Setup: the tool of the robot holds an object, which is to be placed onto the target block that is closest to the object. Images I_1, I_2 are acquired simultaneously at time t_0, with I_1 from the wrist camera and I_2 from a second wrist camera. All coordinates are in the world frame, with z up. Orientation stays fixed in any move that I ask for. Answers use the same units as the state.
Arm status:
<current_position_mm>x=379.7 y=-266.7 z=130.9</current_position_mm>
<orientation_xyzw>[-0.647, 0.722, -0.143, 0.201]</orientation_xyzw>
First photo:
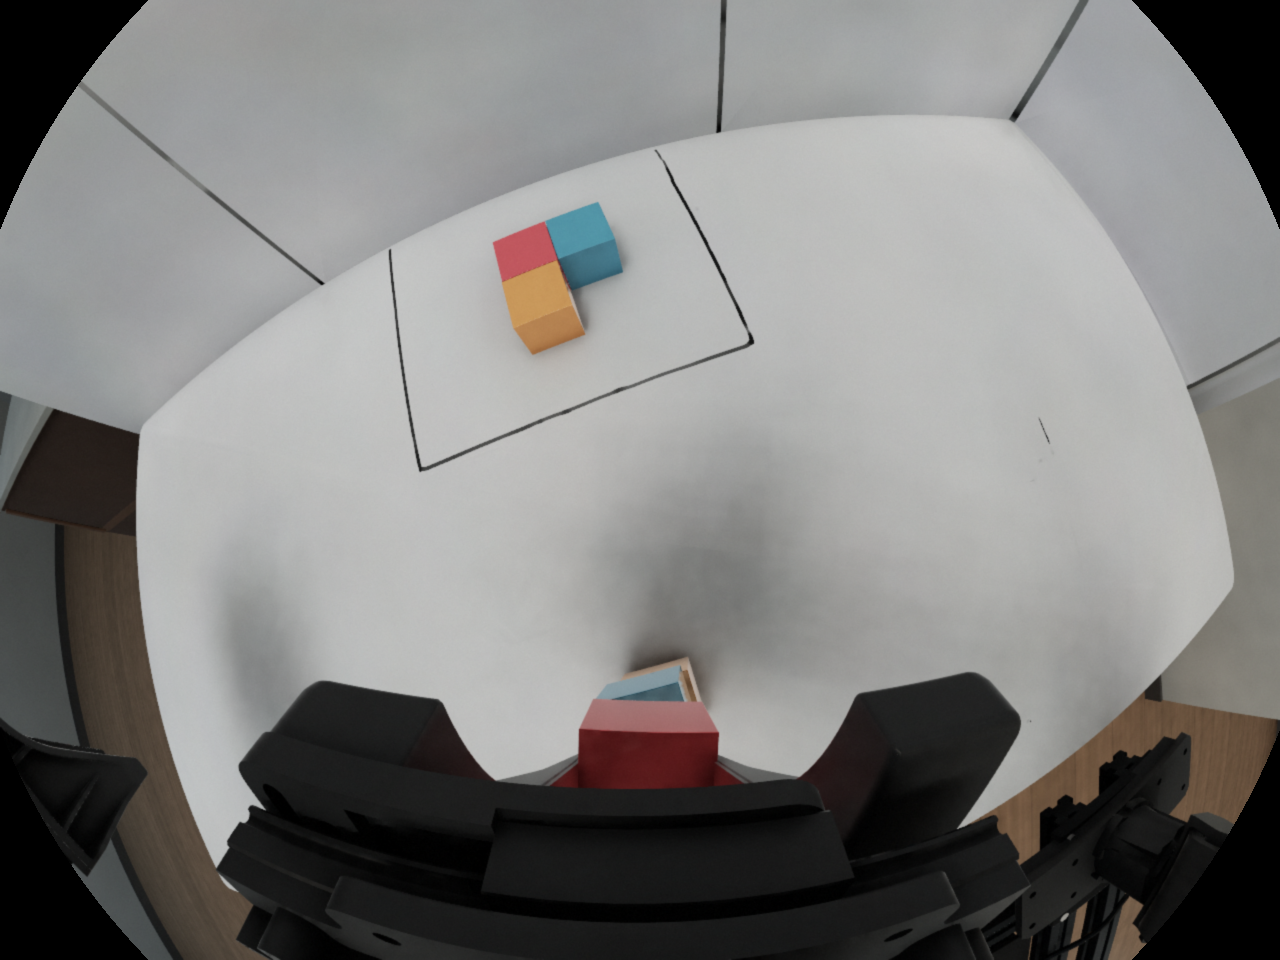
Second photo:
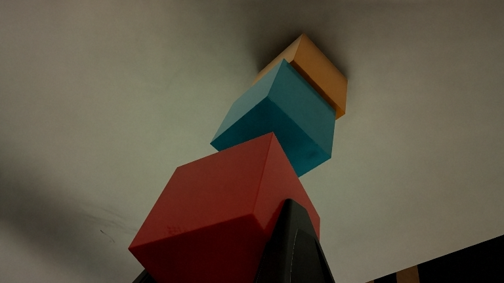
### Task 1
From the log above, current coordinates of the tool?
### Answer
x=379.7 y=-266.7 z=130.9
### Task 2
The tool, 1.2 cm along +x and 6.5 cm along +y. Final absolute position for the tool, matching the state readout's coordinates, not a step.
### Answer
x=391.7 y=-201.7 z=130.9
